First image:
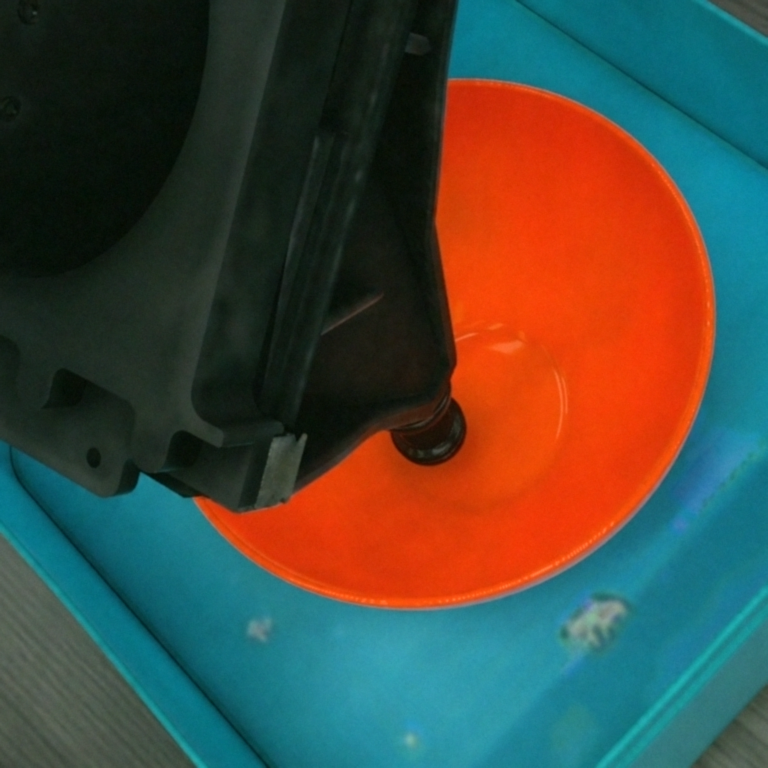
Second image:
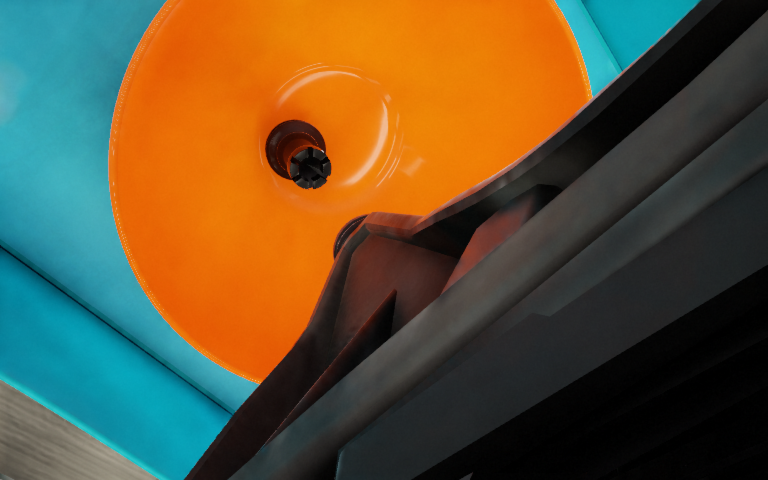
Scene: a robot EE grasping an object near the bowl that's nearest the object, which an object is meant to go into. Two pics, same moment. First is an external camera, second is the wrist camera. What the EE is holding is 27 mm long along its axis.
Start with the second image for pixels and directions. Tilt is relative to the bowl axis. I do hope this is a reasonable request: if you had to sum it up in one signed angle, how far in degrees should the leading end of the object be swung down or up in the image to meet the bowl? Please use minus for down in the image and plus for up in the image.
+4°

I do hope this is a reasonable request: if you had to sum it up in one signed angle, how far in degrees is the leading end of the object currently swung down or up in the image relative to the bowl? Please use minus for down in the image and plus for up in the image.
-4°

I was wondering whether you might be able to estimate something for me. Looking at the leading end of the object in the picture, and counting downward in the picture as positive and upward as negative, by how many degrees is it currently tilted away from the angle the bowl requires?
+4°

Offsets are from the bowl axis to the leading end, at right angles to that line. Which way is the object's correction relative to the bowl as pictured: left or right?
Right

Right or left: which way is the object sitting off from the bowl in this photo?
left

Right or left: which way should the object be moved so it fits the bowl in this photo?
right

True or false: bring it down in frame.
False
